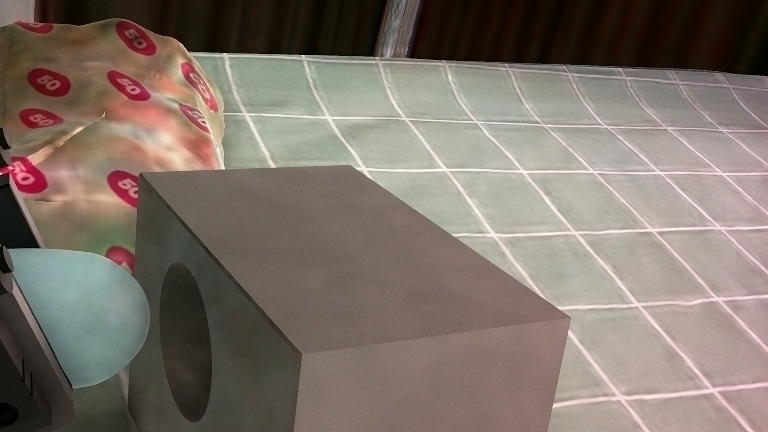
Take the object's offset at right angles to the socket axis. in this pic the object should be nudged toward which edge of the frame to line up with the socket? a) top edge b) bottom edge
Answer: b

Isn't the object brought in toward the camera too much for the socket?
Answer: No

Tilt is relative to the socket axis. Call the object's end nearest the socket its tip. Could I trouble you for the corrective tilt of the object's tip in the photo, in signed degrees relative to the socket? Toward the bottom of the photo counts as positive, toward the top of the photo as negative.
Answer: -5°

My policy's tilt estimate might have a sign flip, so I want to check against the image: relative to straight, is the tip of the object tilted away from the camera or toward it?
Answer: The tip is tilted toward the camera.
